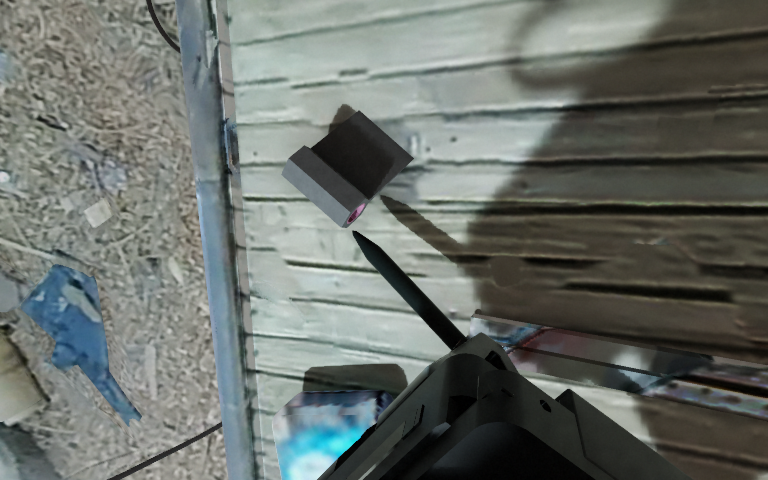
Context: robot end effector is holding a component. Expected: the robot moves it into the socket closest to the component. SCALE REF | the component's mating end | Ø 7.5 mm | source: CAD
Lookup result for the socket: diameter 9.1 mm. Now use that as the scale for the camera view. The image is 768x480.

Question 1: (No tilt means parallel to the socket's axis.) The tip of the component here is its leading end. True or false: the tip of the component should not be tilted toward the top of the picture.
True
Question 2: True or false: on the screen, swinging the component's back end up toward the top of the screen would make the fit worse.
False
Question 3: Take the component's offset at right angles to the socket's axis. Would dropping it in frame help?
No
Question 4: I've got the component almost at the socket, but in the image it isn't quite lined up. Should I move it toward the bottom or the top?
top
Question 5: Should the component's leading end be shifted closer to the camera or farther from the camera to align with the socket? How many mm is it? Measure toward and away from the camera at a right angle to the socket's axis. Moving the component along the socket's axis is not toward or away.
9.0 mm closer
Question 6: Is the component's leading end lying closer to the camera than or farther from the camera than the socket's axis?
Farther
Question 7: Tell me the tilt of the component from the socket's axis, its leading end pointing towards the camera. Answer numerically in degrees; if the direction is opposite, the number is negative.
-10
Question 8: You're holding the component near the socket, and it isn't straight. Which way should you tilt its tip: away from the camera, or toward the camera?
toward
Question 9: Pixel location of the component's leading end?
(351, 229)
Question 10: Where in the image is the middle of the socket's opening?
(356, 213)
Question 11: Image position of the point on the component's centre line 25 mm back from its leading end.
(391, 272)
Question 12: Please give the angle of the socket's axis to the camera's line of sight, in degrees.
77
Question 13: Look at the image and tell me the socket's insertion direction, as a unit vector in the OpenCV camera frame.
[-0.74, -0.65, 0.14]
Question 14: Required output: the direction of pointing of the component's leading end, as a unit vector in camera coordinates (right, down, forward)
[-0.66, -0.69, 0.31]
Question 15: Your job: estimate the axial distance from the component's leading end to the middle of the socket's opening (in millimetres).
1.2
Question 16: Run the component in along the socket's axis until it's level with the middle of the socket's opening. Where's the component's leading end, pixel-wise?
(349, 228)
